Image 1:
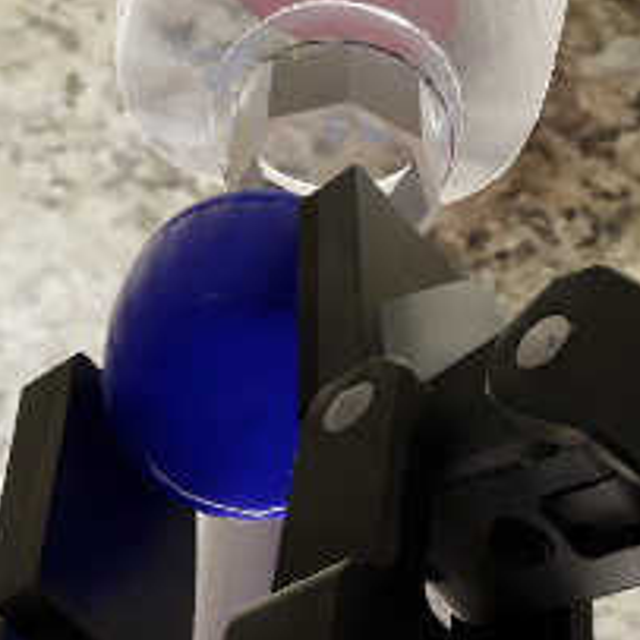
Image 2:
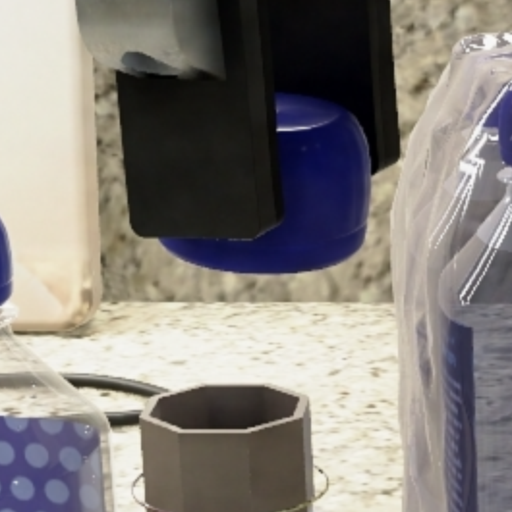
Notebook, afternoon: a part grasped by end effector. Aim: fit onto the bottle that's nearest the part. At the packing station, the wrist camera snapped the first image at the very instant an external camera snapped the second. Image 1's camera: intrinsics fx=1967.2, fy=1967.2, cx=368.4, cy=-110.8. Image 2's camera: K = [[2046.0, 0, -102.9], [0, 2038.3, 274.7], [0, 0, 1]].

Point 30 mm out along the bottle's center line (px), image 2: [212, 217]
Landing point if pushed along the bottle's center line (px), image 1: [275, 192]
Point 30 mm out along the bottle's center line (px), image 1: [327, 343]
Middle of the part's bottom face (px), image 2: [259, 242]
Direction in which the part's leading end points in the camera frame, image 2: [0.03, 0.94, 0.33]
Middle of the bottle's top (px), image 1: [333, 197]
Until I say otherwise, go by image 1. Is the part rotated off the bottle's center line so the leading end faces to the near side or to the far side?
Far side
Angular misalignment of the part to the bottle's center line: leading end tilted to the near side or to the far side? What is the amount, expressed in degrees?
Far side, 6°
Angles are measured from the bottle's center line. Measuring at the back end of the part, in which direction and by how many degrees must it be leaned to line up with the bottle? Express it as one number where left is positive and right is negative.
-3°
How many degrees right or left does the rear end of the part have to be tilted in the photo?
3° right.
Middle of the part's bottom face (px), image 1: [265, 312]
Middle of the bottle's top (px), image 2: [224, 406]
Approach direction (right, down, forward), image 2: [0.10, 0.97, 0.23]
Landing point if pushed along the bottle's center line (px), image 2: [268, 400]
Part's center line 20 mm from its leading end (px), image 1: [245, 408]
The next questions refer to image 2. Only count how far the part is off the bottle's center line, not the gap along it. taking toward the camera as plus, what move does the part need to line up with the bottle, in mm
+2.1 mm
